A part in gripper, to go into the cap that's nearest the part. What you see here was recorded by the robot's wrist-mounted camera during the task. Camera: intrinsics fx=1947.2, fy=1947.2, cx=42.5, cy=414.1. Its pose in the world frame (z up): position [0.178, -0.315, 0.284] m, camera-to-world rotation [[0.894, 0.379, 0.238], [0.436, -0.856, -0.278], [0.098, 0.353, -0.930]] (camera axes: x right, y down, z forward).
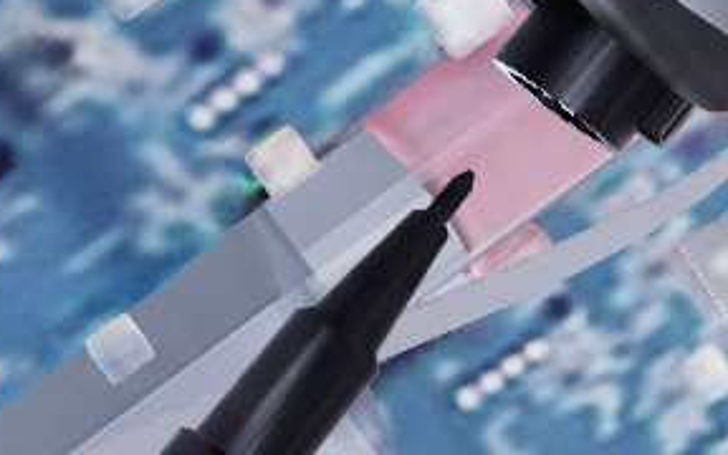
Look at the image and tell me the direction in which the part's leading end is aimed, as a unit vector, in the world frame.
[0.25, 0.95, -0.17]

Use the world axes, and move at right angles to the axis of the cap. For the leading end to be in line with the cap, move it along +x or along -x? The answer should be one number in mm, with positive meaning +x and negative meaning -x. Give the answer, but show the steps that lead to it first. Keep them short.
Move right ≈ 1.6 mm, along [0.90, -0.18, 0.39]
Move farther from the camera ≈ -0.2 mm, along [0.37, -0.11, -0.92]
x: 1.6 × 0.9 + -0.2 × 0.37 = 1.4 mm
=> 1.4

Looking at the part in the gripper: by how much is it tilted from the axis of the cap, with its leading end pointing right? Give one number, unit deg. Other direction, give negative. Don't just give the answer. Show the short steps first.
Leading end at (471, 172)
20 mm back along its center line: (291, 396)
If it were straight, that would be at (290, 394)
The difference has a component of 2.7 px right
At about 14.18 px/mm, that's 2.7 / 14.18 = 0.2 mm
Its tail end leans asin(0.2 / 20) = 1° that way, so its leading end points left
=> -1

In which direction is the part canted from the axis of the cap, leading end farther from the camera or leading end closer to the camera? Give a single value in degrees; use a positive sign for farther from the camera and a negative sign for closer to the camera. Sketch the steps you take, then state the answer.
If it were straight, the part would be seen about 88° from end-on
It's seen about 79° from end-on
Its tail end leans 88 - 79 = 9° closer to the camera, so its leading end points farther from the camera
=> 9

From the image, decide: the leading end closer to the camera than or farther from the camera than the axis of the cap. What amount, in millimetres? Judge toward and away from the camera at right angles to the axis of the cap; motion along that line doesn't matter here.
farther, 0.2 mm

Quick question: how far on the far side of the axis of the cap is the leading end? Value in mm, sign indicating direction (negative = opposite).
0.2

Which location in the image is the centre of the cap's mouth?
(556, 106)

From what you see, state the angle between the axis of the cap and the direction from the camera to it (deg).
85°

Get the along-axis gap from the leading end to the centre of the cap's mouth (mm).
7.0 mm

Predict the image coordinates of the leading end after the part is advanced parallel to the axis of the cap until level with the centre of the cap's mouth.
(537, 92)
